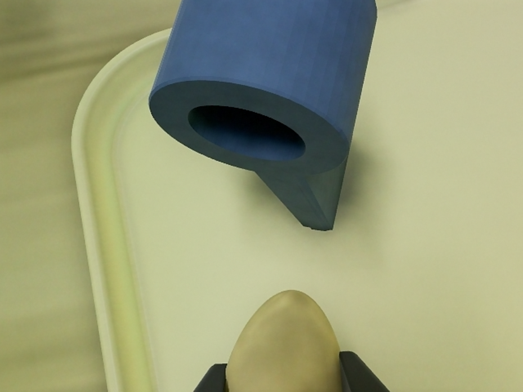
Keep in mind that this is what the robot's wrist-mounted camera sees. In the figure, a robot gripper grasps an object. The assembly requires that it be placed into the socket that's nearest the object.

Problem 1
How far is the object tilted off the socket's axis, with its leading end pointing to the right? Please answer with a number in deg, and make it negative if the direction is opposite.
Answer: -8
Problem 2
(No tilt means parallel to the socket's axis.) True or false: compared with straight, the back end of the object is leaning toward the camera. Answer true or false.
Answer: true
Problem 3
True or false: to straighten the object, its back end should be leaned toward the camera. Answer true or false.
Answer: false
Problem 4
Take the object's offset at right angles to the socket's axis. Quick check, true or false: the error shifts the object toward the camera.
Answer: False
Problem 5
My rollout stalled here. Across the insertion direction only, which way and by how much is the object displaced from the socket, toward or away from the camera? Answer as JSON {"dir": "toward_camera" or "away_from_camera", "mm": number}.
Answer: {"dir": "away_from_camera", "mm": 3.8}
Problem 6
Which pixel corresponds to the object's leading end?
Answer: [293, 290]
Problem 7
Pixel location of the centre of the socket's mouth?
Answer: [247, 134]
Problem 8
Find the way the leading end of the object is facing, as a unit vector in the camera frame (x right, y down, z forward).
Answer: [0.10, -0.91, 0.40]
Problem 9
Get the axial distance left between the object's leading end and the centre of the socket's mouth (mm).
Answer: 27.8
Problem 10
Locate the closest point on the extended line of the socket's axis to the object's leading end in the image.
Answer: [211, 266]
